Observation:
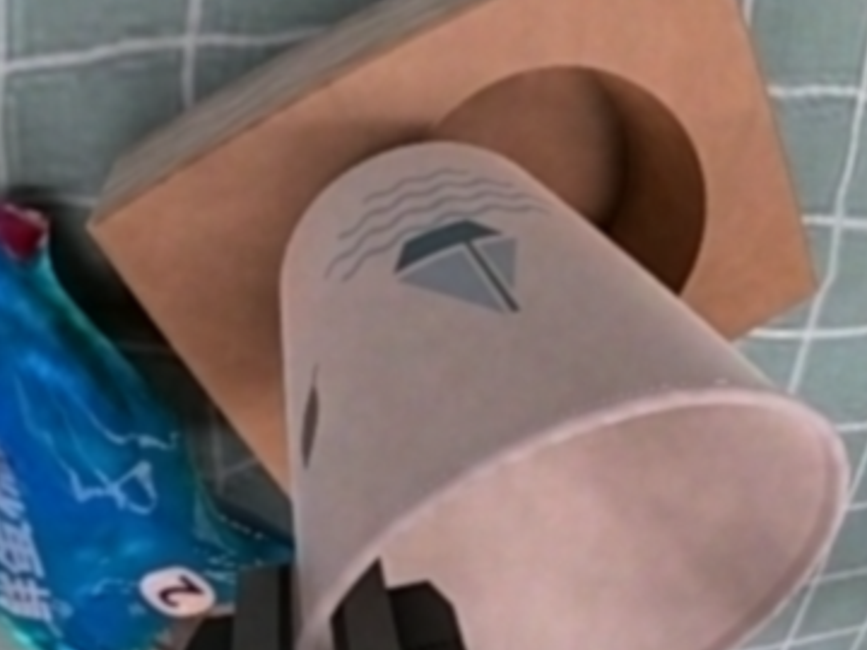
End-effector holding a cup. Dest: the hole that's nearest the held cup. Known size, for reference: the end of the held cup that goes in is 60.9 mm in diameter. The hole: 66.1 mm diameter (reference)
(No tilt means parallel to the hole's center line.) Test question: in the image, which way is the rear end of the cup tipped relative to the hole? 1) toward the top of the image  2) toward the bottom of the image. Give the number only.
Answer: 2
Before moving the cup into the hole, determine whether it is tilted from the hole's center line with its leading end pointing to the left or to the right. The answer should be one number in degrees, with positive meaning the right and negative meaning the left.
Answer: -4
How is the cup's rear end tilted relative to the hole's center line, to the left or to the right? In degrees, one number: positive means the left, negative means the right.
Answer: -4
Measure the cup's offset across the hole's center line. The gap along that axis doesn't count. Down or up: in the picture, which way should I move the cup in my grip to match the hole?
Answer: up
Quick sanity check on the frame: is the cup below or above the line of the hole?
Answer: Below
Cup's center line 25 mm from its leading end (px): (462, 350)
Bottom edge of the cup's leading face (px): (413, 372)
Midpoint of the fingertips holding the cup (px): (326, 648)
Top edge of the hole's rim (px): (566, 65)
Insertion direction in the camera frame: [-0.22, -0.51, 0.83]
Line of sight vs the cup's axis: 37 deg
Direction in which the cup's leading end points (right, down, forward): [-0.29, -0.66, 0.69]
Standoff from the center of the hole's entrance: 6.5 mm
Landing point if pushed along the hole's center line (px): (412, 253)
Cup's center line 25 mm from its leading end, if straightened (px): (452, 324)
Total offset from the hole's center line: 29.0 mm
